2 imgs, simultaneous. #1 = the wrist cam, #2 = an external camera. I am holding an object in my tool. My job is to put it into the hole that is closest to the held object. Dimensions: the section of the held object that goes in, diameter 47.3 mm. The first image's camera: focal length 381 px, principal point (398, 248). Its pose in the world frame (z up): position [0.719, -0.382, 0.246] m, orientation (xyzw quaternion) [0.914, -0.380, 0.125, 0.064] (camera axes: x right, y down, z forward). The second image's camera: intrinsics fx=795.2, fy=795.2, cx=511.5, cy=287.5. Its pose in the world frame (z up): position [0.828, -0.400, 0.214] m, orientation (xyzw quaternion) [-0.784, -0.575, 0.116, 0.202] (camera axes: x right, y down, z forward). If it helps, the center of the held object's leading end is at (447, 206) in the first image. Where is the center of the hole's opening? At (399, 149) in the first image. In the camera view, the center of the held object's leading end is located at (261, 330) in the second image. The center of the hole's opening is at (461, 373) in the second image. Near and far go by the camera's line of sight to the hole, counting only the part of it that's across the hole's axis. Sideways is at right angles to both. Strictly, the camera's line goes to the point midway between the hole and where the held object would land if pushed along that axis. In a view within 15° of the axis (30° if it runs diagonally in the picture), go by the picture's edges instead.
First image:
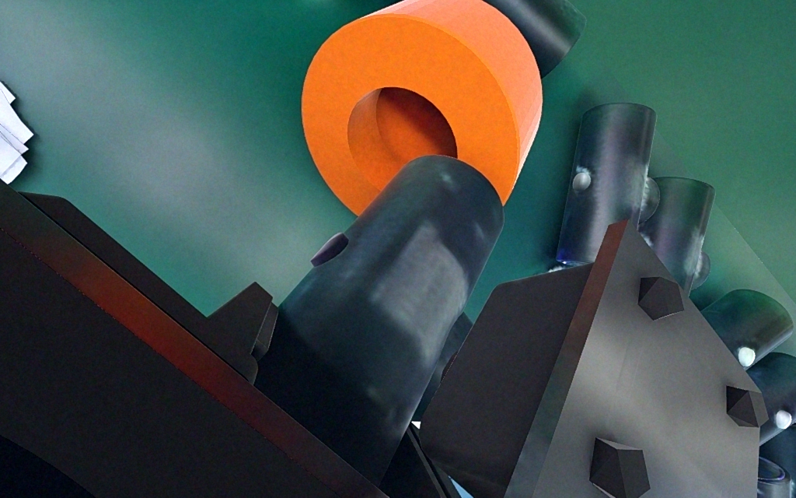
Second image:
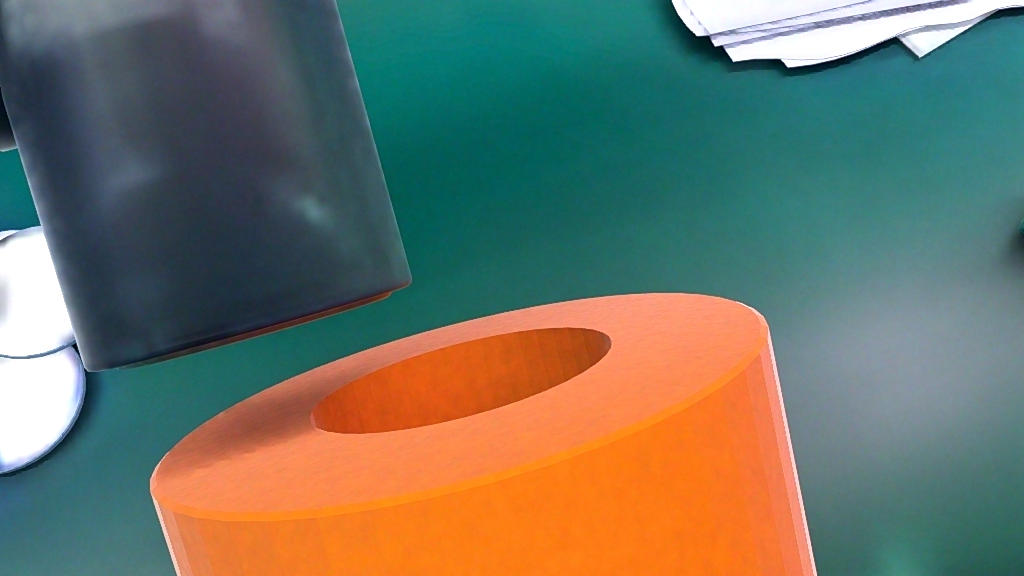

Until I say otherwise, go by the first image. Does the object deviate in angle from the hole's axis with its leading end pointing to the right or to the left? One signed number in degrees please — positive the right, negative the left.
1

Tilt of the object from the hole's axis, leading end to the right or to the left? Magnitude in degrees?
1 degree right

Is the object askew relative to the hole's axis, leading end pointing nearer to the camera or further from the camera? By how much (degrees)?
5 degrees nearer

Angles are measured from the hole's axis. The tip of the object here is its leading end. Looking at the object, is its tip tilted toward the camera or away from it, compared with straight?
toward

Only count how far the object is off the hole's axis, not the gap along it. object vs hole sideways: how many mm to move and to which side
30.3 mm, left
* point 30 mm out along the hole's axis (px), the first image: (367, 182)
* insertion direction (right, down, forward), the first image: [0.42, -0.61, 0.68]
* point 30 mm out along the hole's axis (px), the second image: (418, 203)
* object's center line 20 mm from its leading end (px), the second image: (224, 200)
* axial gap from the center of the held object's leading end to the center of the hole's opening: 17.4 mm
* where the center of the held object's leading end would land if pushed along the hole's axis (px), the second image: (293, 439)
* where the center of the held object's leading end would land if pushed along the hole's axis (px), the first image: (460, 184)

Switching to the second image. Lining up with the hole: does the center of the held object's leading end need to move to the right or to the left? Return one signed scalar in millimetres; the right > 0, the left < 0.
28.7

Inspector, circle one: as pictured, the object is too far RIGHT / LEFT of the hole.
Left

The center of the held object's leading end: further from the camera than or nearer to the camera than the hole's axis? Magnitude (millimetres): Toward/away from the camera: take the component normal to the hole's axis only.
11.1 mm nearer

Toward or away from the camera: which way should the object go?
Away from the camera
